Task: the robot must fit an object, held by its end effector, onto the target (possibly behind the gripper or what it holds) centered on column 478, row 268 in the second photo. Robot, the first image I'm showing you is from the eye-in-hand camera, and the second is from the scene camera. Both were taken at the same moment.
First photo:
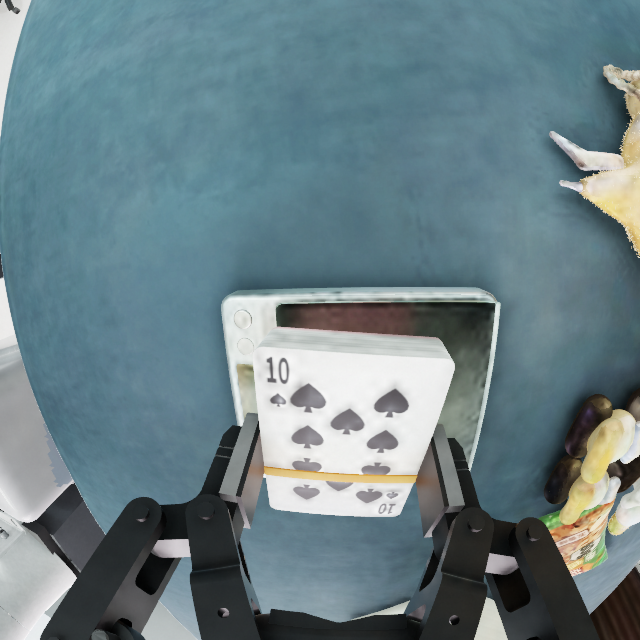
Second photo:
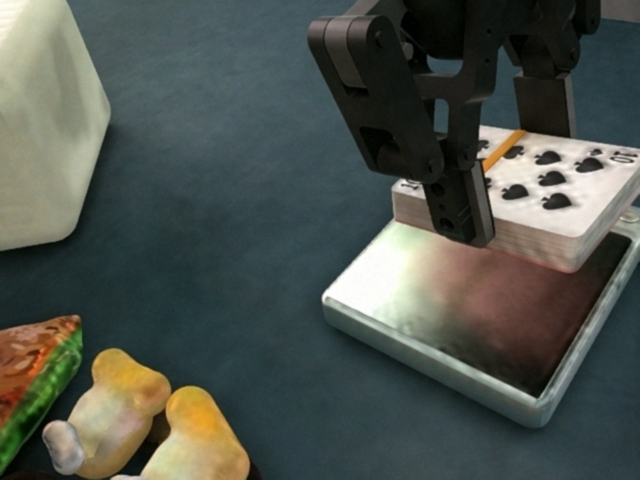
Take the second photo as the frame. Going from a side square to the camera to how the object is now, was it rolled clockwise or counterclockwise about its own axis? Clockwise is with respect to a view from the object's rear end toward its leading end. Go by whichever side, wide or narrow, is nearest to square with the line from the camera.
Clockwise
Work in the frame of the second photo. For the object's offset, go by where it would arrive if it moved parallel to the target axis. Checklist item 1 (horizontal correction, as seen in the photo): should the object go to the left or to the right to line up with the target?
Left
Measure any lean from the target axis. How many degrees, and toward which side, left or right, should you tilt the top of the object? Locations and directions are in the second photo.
10 degrees, right
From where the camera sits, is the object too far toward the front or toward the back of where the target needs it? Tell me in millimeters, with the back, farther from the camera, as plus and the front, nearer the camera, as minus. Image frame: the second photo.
+15.5 mm
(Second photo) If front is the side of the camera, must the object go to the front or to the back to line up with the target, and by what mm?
To the front, 15.5 mm.
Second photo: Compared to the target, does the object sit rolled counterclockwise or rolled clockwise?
Clockwise
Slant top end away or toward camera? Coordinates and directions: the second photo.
toward
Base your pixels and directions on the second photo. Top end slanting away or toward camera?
away
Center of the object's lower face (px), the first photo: [346, 428]
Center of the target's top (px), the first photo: [388, 406]
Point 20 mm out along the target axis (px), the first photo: [393, 430]
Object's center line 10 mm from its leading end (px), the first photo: [346, 447]
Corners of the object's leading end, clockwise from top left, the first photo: [266, 325], [446, 337], [398, 490], [277, 482]
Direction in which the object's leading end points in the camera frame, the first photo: [0.08, -0.44, 0.89]
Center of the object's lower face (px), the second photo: [510, 204]
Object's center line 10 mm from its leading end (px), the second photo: [507, 185]
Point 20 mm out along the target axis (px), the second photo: [479, 234]
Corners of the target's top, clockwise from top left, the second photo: [438, 173], [633, 238], [535, 404], [322, 297]
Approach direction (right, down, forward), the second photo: [0.14, 0.72, 0.68]
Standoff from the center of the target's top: 2.39 cm
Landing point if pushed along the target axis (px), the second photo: [507, 245]
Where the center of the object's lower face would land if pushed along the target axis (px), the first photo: [347, 398]
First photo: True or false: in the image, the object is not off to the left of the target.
False
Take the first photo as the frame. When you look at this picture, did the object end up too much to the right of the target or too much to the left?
left
